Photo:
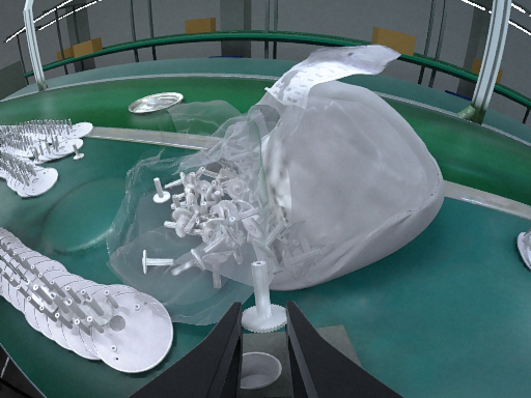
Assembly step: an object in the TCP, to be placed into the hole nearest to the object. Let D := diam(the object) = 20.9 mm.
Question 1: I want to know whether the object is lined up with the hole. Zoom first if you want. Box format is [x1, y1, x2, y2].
[200, 218, 380, 398]
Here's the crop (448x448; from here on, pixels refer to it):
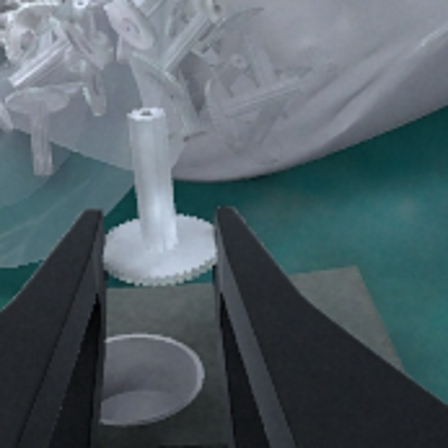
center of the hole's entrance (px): [131, 376]
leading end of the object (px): [161, 257]
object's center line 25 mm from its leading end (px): [147, 127]
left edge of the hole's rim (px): [65, 381]
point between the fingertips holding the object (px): [159, 233]
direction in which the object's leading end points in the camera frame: [0.08, 0.99, 0.11]
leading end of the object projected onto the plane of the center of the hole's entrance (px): [174, 372]
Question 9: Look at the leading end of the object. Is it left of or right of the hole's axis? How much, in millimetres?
right, 8.2 mm
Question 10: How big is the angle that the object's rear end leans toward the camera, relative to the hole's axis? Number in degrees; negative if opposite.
1
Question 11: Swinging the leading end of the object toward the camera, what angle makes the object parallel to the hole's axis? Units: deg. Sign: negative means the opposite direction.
1
